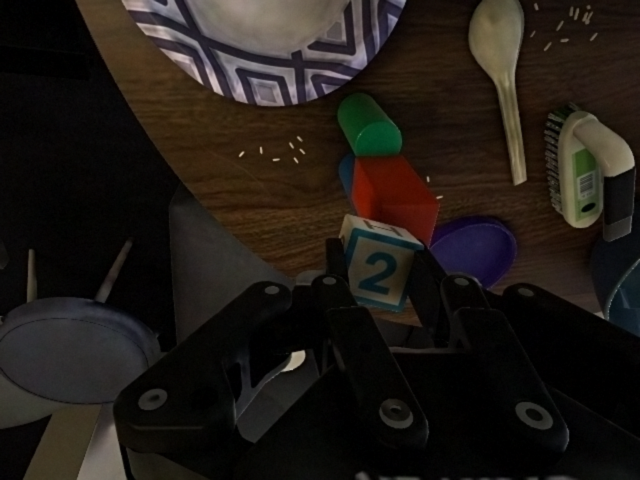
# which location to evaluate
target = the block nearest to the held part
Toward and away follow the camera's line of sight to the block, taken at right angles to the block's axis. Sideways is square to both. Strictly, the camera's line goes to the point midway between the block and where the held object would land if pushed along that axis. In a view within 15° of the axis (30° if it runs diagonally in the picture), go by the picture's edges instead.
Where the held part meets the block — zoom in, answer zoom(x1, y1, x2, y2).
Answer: zoom(250, 130, 490, 370)
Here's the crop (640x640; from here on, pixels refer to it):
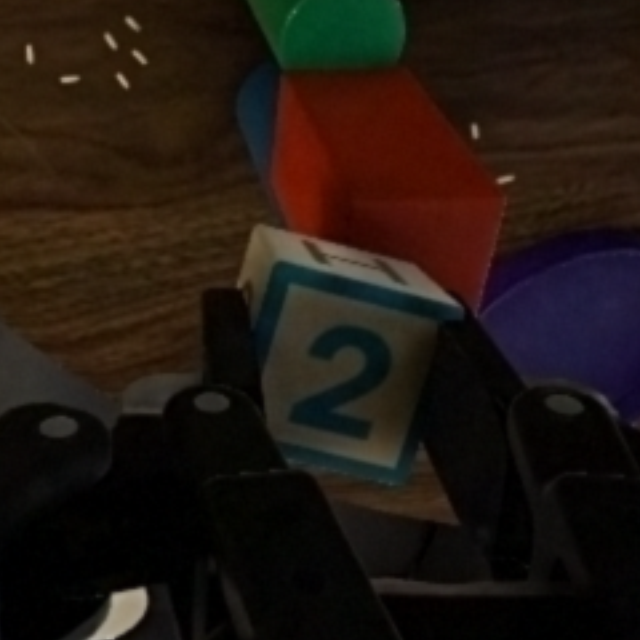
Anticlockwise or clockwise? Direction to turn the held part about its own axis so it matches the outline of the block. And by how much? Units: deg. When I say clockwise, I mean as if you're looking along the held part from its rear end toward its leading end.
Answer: anticlockwise, 14°
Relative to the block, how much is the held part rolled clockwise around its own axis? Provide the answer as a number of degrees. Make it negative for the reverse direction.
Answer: 14
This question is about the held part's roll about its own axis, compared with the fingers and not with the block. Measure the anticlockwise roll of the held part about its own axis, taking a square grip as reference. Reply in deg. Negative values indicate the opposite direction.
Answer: -13
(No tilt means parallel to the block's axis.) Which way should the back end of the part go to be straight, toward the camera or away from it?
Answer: Away from the camera, by 22°.
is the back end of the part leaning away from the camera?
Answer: no
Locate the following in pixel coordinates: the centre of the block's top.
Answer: (417, 268)
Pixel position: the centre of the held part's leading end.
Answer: (311, 322)
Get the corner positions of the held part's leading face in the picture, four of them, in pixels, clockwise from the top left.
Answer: (254, 221), (417, 263), (366, 418), (208, 380)
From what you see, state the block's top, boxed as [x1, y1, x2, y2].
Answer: [330, 197, 510, 334]
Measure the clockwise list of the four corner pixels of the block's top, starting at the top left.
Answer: (351, 202), (510, 197), (476, 327), (330, 334)
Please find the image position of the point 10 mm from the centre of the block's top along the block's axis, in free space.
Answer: (435, 299)
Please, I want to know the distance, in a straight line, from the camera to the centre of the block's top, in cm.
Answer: 19.5 cm
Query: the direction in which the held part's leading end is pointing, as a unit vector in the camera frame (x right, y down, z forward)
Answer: [-0.04, -0.25, 0.97]
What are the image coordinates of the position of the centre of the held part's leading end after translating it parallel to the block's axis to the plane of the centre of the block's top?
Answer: (301, 296)
